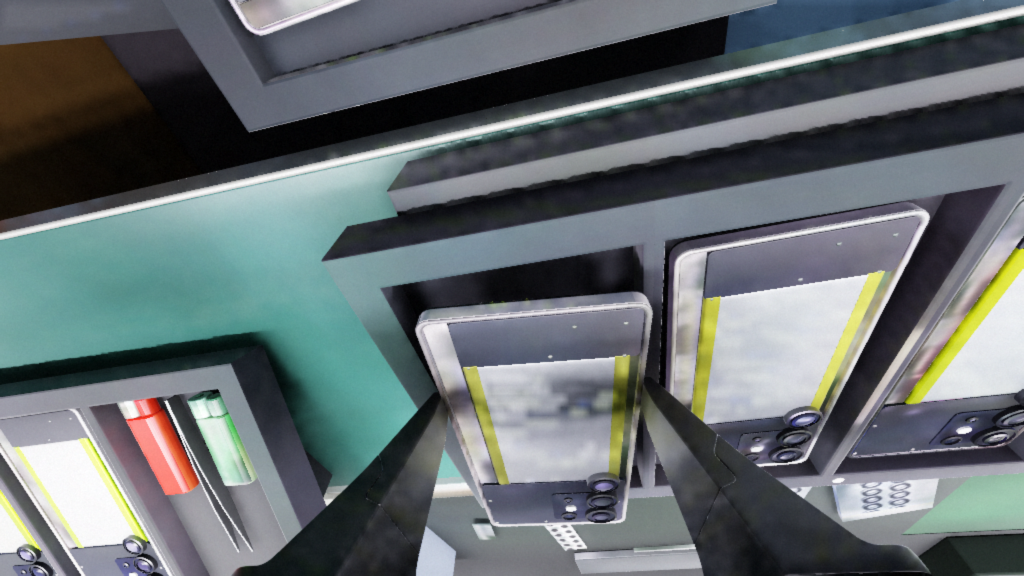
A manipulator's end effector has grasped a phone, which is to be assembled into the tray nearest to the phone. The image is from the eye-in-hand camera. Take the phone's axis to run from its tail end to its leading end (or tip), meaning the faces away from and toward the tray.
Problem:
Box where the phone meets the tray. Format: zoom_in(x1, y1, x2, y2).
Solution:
zoom_in(230, 36, 770, 576)
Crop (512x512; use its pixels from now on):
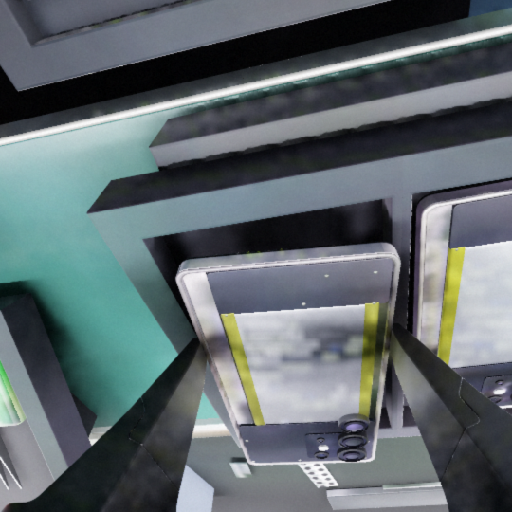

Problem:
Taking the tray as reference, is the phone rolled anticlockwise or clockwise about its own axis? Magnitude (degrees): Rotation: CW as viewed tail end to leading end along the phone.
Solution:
Clockwise, 5°

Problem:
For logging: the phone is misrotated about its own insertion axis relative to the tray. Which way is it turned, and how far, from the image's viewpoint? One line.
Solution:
clockwise 5 degrees

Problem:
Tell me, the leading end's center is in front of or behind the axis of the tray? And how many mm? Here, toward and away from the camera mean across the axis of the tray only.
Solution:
Behind, 3.8 mm

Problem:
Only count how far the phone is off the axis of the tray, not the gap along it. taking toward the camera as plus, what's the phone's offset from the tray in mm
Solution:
-3.8 mm

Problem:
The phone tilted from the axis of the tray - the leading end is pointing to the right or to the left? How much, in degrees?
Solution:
0°

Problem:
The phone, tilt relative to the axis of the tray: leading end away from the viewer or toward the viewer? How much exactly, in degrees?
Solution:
Away, 1°
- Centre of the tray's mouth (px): (299, 358)
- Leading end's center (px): (300, 380)
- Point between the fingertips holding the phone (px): (298, 334)
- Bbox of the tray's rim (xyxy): [140, 197, 393, 438]
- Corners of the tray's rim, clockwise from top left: (140, 239), (393, 197), (392, 428), (253, 438)
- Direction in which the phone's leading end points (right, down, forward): [0.02, -0.60, 0.80]

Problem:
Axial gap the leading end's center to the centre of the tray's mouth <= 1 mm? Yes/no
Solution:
No
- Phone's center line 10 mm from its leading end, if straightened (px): (301, 400)
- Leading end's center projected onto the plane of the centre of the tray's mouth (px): (299, 363)
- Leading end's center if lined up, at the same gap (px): (300, 376)
